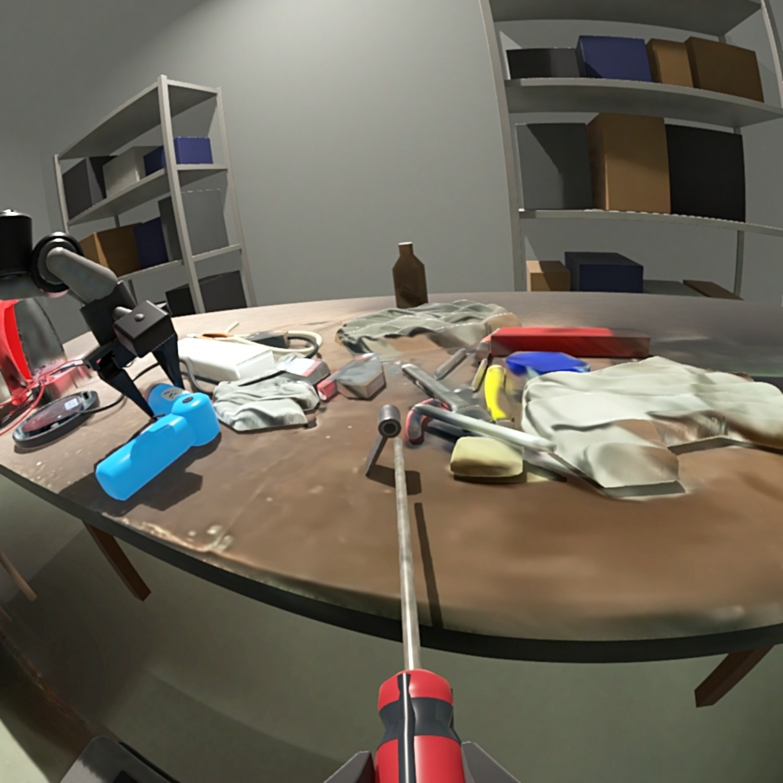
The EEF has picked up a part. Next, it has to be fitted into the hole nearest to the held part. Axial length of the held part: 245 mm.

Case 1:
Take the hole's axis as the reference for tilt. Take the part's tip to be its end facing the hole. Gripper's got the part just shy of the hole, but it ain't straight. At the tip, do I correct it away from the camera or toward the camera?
Toward
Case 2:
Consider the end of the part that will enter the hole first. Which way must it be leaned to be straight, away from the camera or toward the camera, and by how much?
Toward the camera, 7.2°
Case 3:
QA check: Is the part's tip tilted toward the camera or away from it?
The tip is tilted 7.2° away from the camera.
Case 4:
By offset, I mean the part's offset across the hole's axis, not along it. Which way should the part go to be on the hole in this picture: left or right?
left
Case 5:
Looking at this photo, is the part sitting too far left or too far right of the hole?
It's sitting too far right.
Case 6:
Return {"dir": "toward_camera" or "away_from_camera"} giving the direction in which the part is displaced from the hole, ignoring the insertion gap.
{"dir": "away_from_camera"}
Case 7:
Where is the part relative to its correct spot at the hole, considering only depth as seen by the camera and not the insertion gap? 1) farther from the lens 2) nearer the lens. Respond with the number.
1
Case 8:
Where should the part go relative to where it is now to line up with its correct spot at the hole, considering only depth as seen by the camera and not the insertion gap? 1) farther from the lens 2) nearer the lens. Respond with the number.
2
